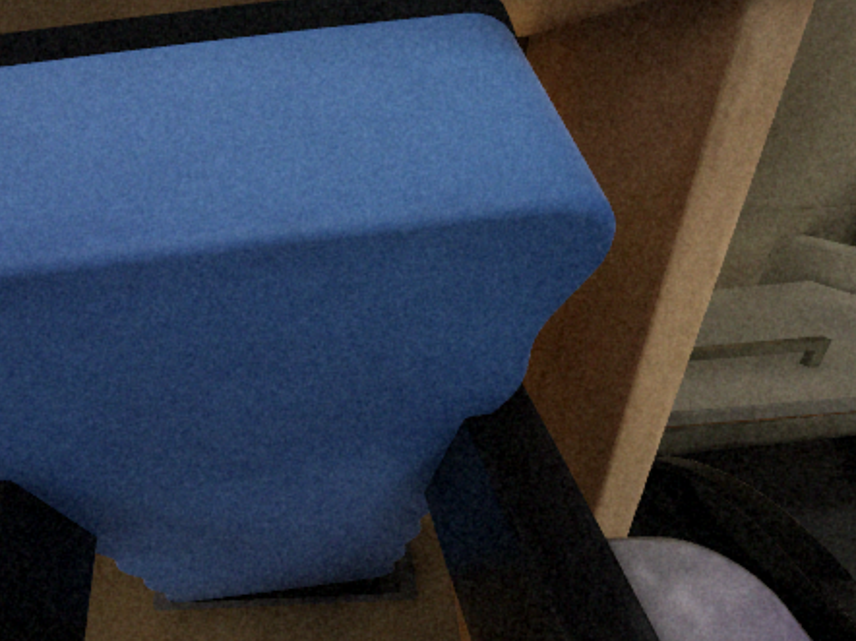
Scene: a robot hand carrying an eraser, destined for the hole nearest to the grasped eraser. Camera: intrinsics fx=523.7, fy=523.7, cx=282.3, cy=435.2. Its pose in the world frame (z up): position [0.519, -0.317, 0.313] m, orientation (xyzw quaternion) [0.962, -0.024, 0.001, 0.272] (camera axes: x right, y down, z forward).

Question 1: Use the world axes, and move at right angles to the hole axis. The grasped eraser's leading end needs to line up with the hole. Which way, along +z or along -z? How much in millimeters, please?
-z, 0.3 mm
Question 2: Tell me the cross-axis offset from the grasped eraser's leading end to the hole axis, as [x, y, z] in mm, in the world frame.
[1.5, 0.2, -0.3]
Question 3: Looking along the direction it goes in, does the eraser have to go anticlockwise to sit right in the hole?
No
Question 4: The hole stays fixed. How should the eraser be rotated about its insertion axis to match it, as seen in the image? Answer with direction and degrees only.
clockwise 4 degrees
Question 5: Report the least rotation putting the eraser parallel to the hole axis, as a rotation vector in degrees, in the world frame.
[-3, 1, -1]
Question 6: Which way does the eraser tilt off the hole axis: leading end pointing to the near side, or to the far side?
Far side
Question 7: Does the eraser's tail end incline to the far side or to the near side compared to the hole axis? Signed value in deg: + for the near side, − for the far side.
2
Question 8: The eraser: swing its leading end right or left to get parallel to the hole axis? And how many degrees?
Left, 1°
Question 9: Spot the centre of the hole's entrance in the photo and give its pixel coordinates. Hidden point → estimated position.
[283, 545]
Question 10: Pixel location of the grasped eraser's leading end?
[276, 544]
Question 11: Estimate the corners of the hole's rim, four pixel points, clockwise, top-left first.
[173, 501], [389, 491], [403, 593], [166, 603]
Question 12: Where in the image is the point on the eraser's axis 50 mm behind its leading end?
[257, 463]
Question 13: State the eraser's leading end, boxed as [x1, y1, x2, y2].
[177, 488, 383, 603]
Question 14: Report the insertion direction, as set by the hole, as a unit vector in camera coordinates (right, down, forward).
[0.03, 0.48, 0.88]
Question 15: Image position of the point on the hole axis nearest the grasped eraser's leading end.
[282, 542]
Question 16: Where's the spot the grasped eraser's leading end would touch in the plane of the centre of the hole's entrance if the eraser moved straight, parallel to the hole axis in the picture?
[277, 546]
